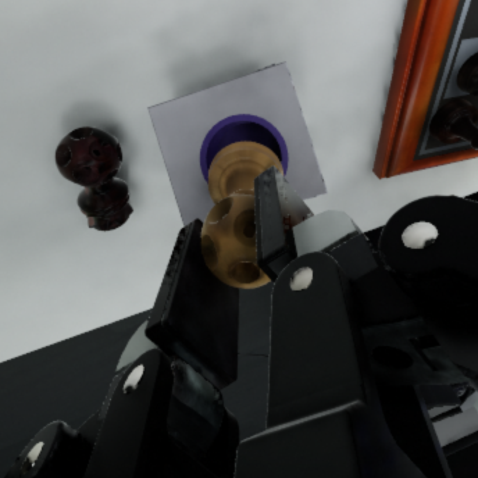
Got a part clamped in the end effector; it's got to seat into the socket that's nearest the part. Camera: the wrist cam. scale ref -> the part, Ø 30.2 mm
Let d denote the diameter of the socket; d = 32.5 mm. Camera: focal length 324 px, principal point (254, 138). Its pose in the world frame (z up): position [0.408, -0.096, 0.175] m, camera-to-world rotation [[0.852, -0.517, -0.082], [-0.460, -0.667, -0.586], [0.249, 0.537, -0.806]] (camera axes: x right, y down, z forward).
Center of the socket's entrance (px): (243, 158)
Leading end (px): (246, 175)
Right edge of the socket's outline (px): (281, 159)
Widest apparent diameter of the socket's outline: 76 px
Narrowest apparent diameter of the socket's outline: 75 px
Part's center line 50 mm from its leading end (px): (241, 252)
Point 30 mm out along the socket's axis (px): (232, 165)
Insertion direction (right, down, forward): [0.09, -0.01, 1.00]
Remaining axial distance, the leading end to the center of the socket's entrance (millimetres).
Unclear when looking along the axis: probably 3 to 18 mm. A look from the side would settle it.
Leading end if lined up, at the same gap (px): (241, 159)
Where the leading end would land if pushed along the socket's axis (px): (247, 174)
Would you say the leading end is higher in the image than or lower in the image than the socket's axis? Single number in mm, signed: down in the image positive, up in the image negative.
+6.5
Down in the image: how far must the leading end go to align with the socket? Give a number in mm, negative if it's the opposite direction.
-6.5
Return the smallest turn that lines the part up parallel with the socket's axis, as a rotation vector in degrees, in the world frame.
[-16, 3, -3]
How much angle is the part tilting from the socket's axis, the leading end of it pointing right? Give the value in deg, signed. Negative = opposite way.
-4.8
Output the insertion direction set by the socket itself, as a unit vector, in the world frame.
[0.00, -0.62, -0.79]
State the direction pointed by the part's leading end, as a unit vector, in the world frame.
[0.07, -0.37, -0.93]
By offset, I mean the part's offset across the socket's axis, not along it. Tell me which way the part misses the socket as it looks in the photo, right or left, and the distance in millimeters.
Right, 1.9 millimeters
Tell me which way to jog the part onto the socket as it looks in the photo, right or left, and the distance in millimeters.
Left, 1.9 millimeters
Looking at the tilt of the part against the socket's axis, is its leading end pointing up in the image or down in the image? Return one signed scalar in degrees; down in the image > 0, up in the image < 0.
-16.1
